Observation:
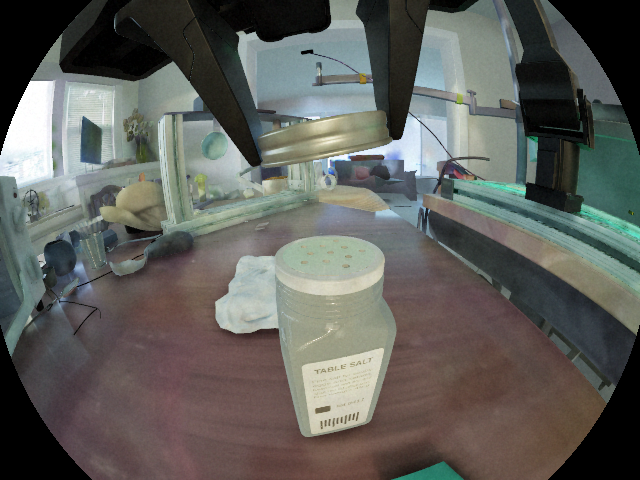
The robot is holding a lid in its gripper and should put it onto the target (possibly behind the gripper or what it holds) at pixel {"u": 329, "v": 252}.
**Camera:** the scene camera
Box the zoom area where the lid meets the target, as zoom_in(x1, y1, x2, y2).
zoom_in(230, 40, 520, 330)
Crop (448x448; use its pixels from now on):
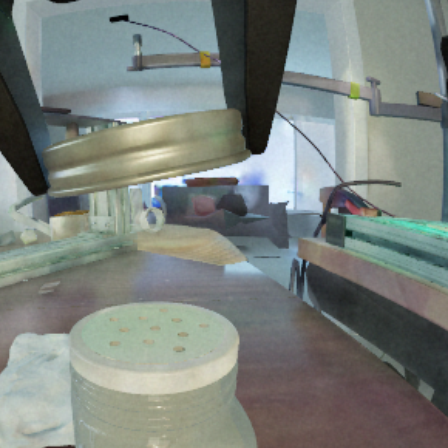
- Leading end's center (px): [149, 171]
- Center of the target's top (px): [153, 328]
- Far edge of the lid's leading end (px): [147, 163]
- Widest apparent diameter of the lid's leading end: 207 px
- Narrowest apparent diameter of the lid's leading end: 22 px
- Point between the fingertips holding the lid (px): [138, 172]
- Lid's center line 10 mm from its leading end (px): [139, 127]
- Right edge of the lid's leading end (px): [248, 155]
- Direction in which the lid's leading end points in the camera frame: [0.21, 0.86, 0.46]
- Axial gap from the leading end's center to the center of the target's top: 34.9 mm
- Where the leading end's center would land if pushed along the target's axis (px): [152, 319]

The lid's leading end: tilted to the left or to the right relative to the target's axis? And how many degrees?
Right, 10 degrees

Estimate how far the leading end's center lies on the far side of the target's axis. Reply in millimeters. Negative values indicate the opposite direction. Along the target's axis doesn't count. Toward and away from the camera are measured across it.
5.0

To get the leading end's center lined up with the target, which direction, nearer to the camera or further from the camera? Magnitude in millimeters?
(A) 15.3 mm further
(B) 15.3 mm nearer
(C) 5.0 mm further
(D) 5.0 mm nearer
D

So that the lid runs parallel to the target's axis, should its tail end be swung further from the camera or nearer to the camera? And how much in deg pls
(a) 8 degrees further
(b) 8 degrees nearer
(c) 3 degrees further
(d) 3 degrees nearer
a

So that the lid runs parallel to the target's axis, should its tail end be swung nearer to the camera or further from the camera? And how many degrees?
Further, 8 degrees
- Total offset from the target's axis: 5.0 mm
